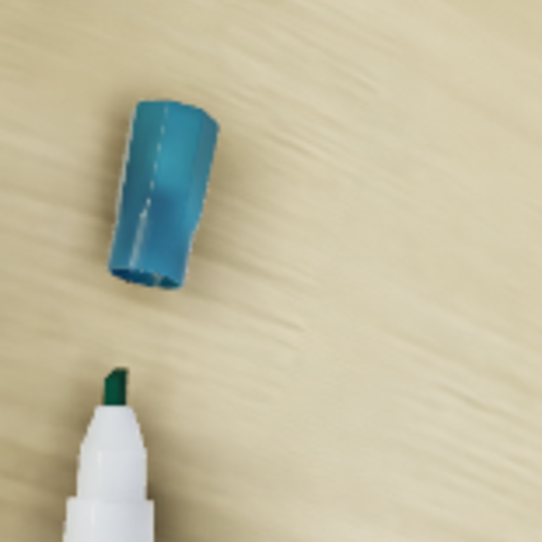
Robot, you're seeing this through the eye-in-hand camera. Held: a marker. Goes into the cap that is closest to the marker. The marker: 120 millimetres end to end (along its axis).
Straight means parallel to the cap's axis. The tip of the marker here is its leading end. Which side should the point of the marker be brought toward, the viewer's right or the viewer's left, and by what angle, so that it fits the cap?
The viewer's right, 10°

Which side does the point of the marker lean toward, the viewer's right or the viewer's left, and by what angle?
The viewer's left, 10°

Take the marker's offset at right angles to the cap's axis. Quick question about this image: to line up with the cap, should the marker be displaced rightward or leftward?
It should be displaced rightward.
